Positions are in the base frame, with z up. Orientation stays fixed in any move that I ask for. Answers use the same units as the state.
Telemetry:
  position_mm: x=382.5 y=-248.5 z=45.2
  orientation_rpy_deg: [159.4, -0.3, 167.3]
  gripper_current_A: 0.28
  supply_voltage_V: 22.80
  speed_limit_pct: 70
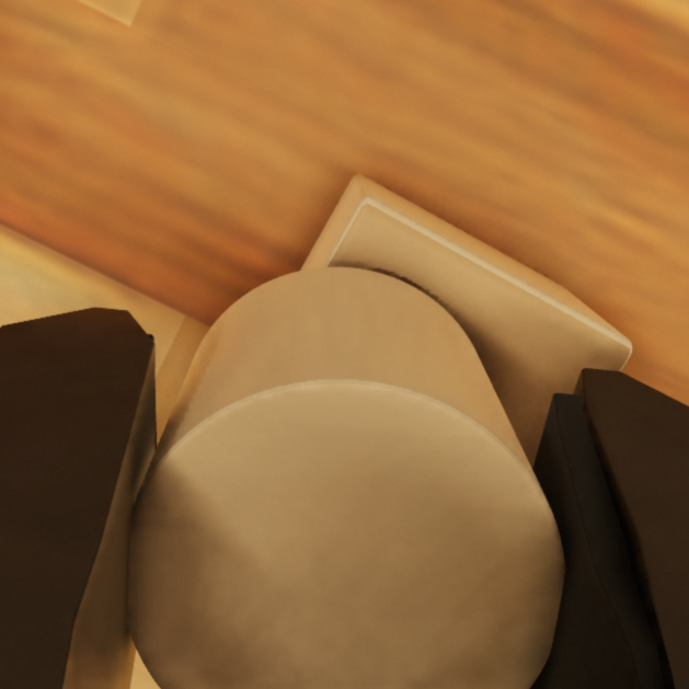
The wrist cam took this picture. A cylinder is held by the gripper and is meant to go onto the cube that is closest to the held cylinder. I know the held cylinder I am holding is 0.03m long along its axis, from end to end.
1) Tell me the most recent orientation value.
[159.4, -0.3, 167.3]
